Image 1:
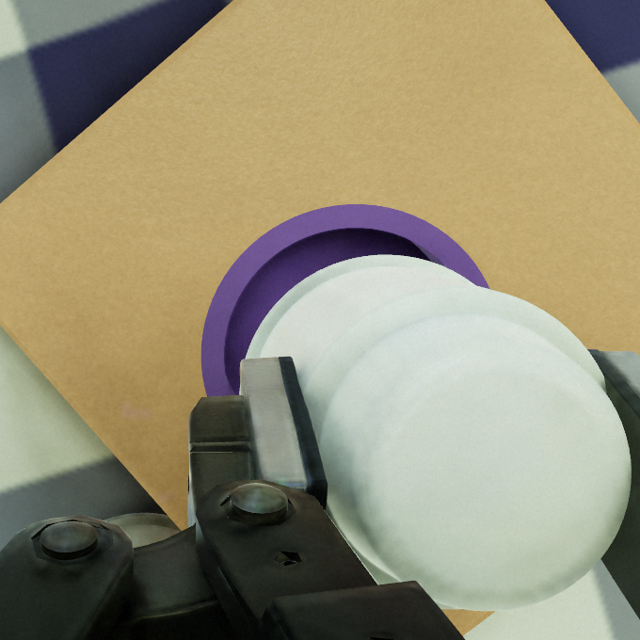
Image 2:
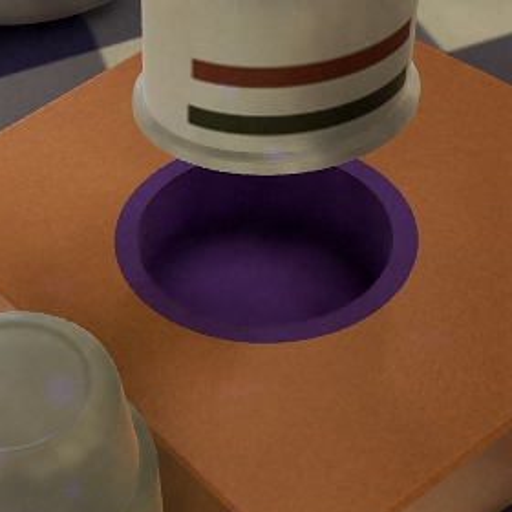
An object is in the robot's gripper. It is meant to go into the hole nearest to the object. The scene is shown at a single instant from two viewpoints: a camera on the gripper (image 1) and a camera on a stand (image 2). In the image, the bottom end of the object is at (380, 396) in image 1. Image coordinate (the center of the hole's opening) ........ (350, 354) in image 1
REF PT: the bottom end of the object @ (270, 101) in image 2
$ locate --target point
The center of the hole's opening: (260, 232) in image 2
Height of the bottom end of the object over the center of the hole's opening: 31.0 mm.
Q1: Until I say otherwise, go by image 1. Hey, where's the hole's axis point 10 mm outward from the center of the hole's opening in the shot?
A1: (359, 365)
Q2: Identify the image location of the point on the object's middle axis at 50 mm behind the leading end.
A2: (453, 450)
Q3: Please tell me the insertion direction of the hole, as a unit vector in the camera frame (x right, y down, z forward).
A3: [0.03, -0.20, 0.98]
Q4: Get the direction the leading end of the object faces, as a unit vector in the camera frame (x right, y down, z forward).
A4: [0.03, -0.10, 0.99]
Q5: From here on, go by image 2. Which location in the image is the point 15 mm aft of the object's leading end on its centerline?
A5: (274, 17)
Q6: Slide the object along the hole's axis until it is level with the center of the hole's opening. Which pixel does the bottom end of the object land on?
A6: (261, 235)
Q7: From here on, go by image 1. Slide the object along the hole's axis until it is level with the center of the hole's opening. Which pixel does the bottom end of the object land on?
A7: (351, 357)
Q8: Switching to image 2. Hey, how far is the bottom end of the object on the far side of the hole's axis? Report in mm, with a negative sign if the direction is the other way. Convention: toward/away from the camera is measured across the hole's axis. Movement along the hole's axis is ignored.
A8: -0.6
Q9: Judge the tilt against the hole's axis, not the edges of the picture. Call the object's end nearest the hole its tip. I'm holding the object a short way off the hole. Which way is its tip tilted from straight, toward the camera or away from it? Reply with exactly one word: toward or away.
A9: toward
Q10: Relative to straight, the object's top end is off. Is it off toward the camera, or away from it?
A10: away
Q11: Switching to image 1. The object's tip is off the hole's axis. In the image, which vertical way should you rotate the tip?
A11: Up
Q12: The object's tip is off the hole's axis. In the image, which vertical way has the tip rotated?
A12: Down
